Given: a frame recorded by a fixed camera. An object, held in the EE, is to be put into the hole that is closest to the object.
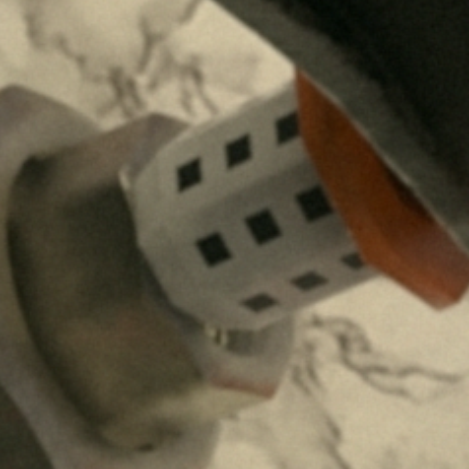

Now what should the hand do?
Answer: Swing the object's tail end 3° down in the image, pivoting on its leading end. Shift the object 1.9 mm down in the image and 6.9 mm away from the camera. Then push it straight in.
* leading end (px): (185, 245)
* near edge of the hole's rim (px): (175, 272)
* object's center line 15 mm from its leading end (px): (328, 179)
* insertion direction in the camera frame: [-0.86, 0.28, 0.42]
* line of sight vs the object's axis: 60°
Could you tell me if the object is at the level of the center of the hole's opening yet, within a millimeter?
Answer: yes
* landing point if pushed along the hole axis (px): (181, 247)
